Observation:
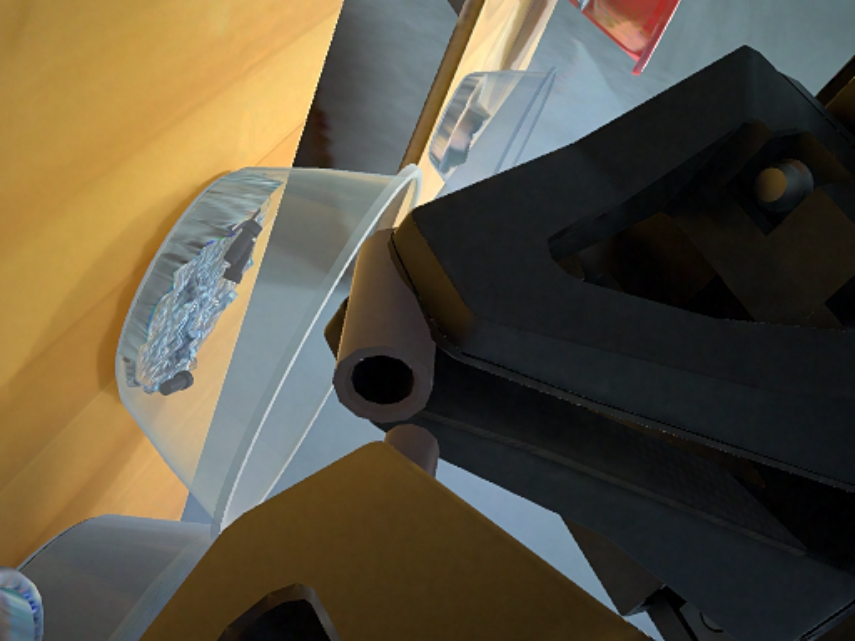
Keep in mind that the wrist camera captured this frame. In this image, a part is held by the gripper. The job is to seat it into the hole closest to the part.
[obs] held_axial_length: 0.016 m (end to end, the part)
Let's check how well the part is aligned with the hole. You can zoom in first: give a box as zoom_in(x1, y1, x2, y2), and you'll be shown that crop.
zoom_in(310, 250, 560, 500)
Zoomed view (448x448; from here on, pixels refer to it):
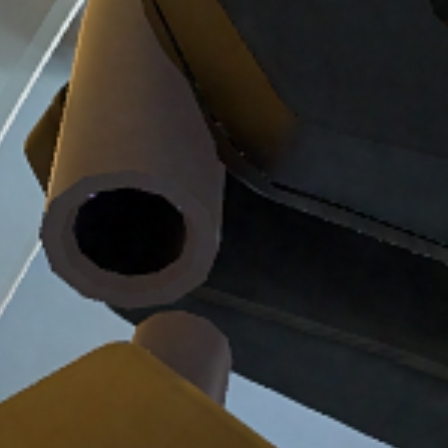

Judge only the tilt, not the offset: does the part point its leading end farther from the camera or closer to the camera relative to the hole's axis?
farther

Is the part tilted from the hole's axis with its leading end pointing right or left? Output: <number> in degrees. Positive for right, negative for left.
7

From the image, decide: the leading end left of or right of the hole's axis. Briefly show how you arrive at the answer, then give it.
Leading end at [180, 352], hole at [129, 241]
Gap along the axis ≈ 7.7 mm
Pushed straight in, it lands at [191, 246]
Its miss has a component of 62.2 px right
Scale that way ≈ 21.06 px/mm
Offset = 62.2 / 21.06 = 3.0 mm
So: right

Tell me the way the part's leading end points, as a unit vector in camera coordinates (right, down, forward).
[0.16, -0.48, 0.86]
